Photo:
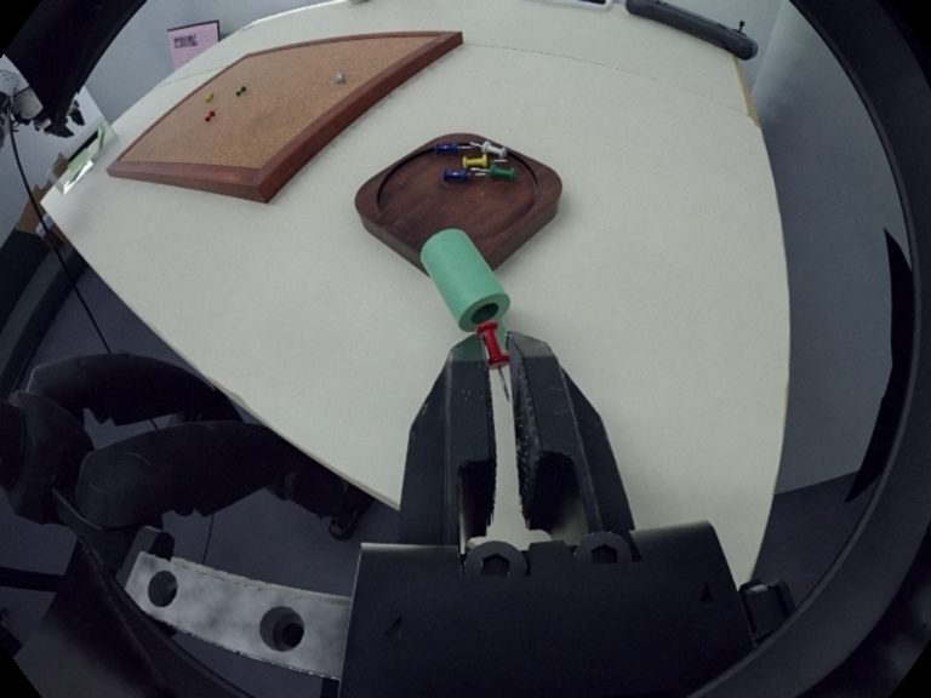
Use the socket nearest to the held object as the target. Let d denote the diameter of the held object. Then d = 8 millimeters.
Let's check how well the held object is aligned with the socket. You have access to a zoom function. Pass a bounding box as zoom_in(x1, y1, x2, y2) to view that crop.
zoom_in(390, 260, 580, 450)
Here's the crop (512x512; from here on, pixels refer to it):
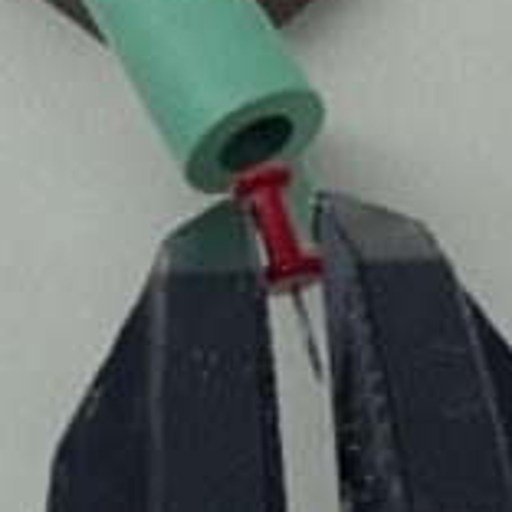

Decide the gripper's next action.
Tilt the held object's tail end 13 deg right and 3 deg toward the camera, pivoting on its leading end. Shift the held object 1.5 mm right and 2.0 mm away from the camera. Then guide it straight in.
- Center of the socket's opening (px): [256, 144]
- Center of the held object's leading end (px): [260, 175]
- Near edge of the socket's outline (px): [245, 125]
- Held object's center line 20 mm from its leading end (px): [312, 350]
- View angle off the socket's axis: 61 deg
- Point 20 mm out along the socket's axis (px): [345, 290]
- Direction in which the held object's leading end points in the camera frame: [-0.24, -0.90, 0.36]
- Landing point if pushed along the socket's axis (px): [240, 143]
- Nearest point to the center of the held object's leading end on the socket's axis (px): [276, 176]
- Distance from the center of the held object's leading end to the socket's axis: 2.5 mm
